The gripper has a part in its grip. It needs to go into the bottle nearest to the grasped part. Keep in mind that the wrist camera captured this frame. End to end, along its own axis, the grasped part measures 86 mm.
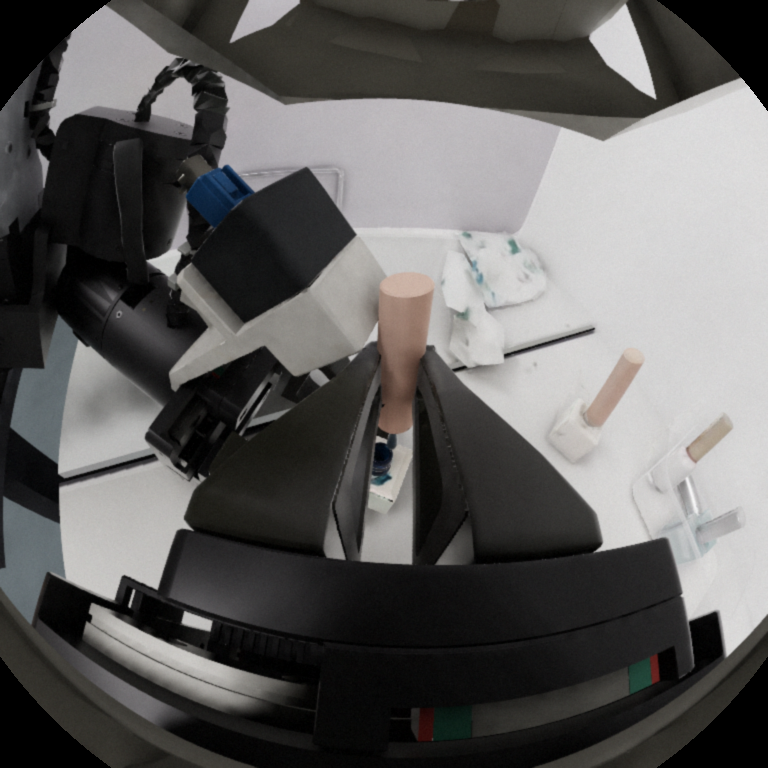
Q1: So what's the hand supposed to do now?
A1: Tilt the part's rear end 8° right, pivoting on its bottom. Move the part 3 mm left and 4 mm closer to the camera. Then guide it straight in.
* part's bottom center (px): [391, 446]
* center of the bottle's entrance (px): [380, 452]
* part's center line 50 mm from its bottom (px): [398, 374]
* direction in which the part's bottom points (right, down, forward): [-0.03, 0.62, 0.79]
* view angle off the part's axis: 27°
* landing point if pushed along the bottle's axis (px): [391, 448]
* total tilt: 8°
